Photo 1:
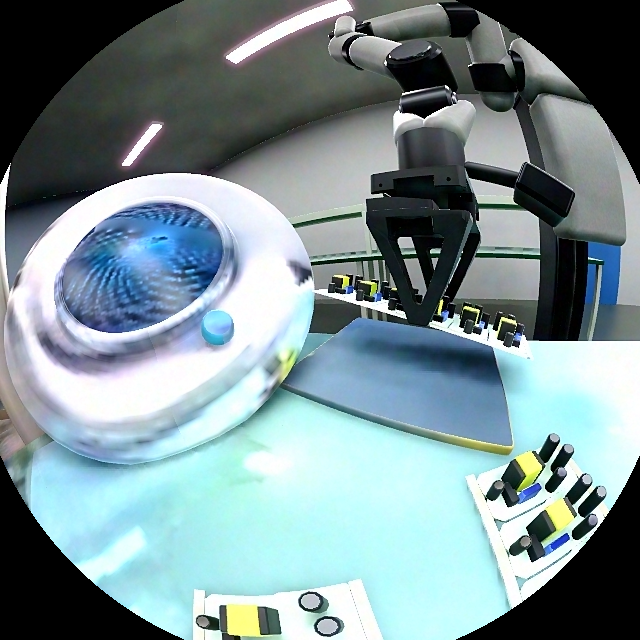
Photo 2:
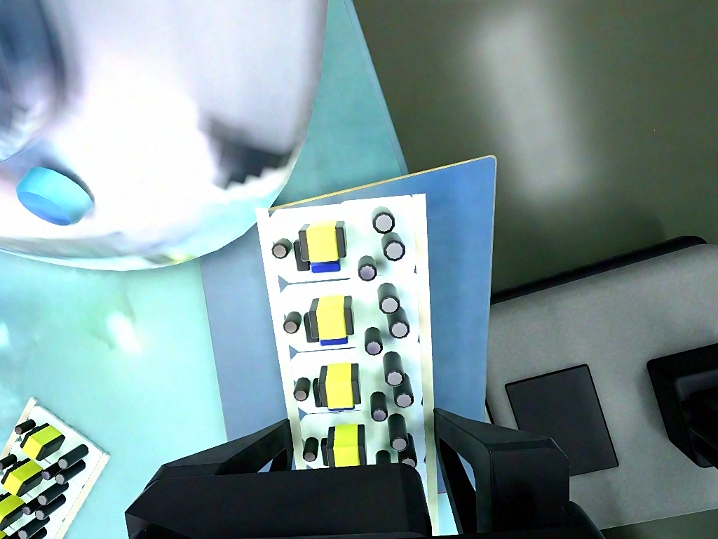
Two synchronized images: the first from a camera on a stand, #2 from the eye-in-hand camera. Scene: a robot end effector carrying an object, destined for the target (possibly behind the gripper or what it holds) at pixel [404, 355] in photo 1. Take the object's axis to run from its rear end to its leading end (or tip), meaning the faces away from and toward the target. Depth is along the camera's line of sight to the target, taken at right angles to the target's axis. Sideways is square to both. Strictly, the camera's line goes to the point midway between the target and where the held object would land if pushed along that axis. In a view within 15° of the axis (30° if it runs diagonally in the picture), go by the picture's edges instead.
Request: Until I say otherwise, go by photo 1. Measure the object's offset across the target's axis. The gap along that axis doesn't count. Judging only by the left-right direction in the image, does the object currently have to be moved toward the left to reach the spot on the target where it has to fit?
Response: Yes
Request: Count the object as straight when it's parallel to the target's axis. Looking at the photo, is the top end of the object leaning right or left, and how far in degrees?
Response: Right, 13°
